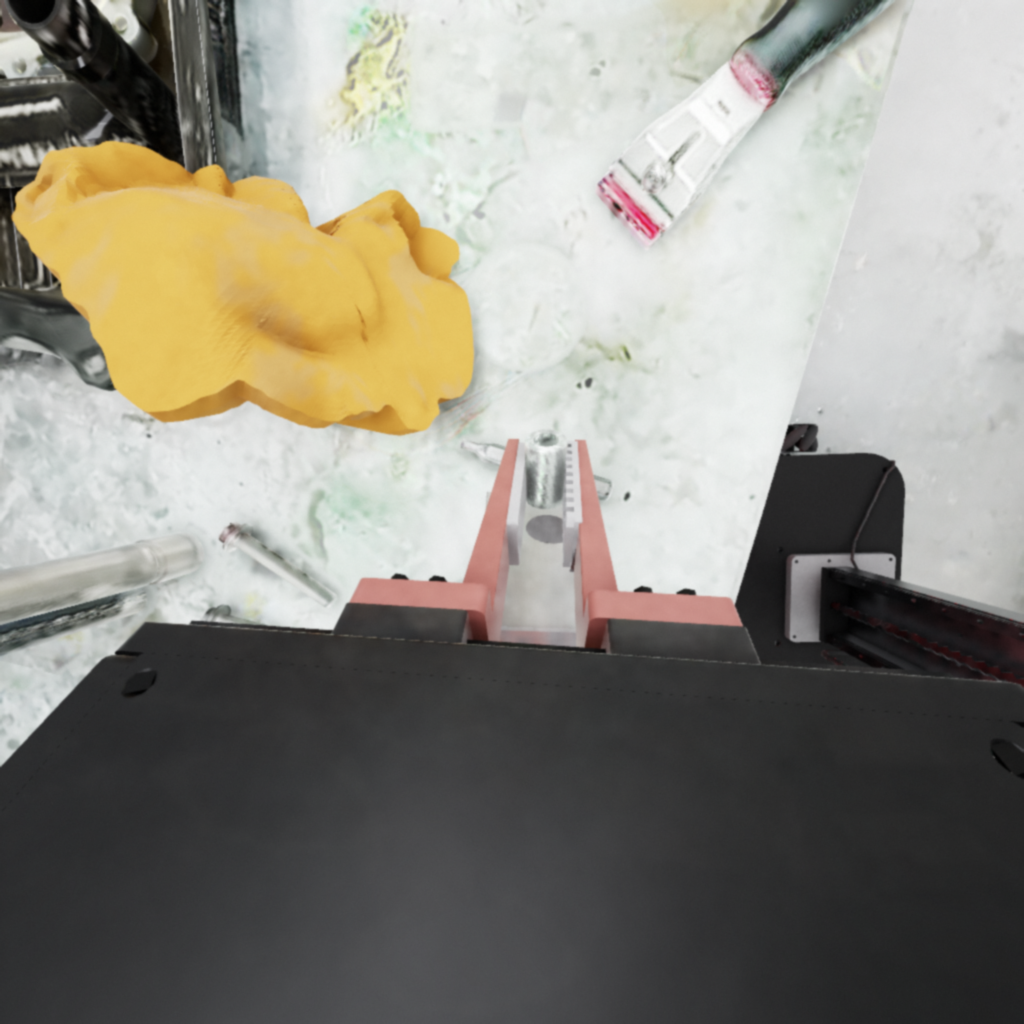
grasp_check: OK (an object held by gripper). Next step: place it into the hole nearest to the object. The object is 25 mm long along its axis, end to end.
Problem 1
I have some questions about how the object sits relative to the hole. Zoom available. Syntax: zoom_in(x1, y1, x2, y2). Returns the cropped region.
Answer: zoom_in(410, 420, 600, 610)
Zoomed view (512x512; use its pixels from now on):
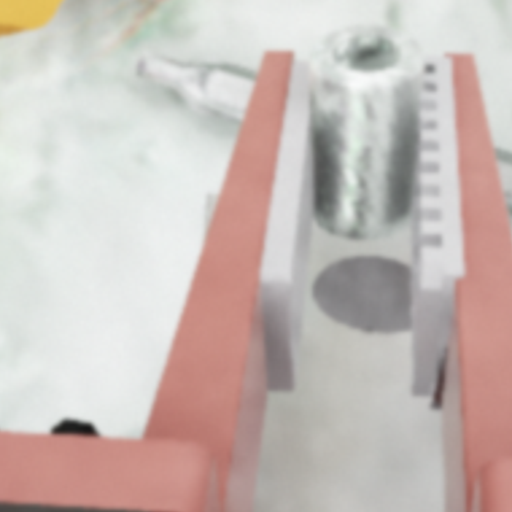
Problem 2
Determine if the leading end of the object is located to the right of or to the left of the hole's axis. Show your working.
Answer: Leading end at (363, 211), hole at (375, 294)
Gap along the axis ≈ 16.4 mm
Pushed straight in, it lands at (350, 303)
Its miss has a component of 23.3 px left
Scale that way ≈ 6.9 px/mm
Offset = 23.3 / 6.9 = 3.4 mm
Answer: left
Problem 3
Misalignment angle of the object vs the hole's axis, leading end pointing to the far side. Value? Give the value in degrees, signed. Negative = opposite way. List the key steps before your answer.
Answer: If it were straight, the object would be seen about 55° from end-on
It's seen about 48° from end-on
Its tail end leans 55 - 48 = 7° to the near side, so its leading end points to the far side
Answer: 7
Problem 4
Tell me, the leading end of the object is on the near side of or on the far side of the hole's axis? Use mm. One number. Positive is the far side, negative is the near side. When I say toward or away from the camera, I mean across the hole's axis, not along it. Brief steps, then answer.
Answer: Leading end at (363, 211), hole at (375, 294)
Gap along the axis ≈ 16.4 mm
Pushed straight in, it lands at (350, 303)
Its miss has a component of 12.7 px to the near side
Scale that way ≈ 4.39 px/mm
Offset = 12.7 / 4.39 = 2.9 mm
Answer: -2.9
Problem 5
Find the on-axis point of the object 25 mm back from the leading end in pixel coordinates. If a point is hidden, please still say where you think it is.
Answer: (366, 54)
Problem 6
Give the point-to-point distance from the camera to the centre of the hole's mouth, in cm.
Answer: 15.2 cm
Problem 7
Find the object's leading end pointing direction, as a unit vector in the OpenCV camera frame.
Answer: [0.04, 0.71, 0.70]
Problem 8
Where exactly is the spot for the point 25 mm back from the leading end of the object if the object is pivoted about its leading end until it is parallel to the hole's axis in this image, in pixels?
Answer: (387, 42)
